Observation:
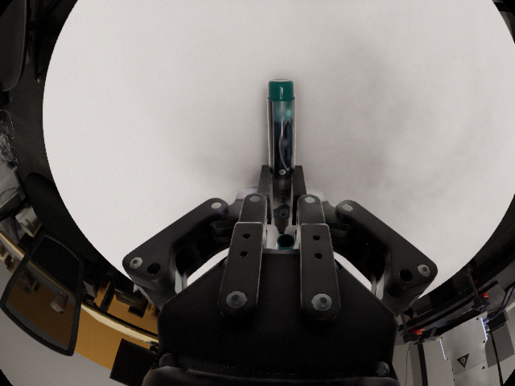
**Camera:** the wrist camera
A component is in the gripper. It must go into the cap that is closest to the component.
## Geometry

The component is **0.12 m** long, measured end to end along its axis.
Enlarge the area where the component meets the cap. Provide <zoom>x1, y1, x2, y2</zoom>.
<zoom>240, 170, 340, 270</zoom>
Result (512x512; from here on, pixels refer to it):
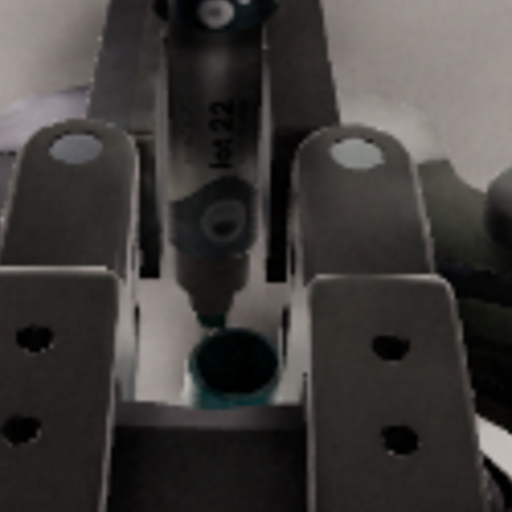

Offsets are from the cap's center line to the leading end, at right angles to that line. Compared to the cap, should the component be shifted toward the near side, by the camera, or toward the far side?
Toward the near side, 1.8 mm.

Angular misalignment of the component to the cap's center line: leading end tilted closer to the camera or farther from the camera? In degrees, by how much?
1 degree farther
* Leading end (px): (215, 323)
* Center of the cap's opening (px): (236, 362)
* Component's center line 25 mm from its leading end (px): (218, 215)
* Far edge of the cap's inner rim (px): (238, 331)
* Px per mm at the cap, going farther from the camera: 4.6
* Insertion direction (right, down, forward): [0.05, 0.78, 0.62]
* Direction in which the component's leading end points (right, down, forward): [0.06, 0.77, 0.63]
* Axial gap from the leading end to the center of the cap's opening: 7.6 mm
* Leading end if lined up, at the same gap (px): (238, 333)
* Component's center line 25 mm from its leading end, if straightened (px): (220, 213)
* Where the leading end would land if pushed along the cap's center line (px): (214, 353)
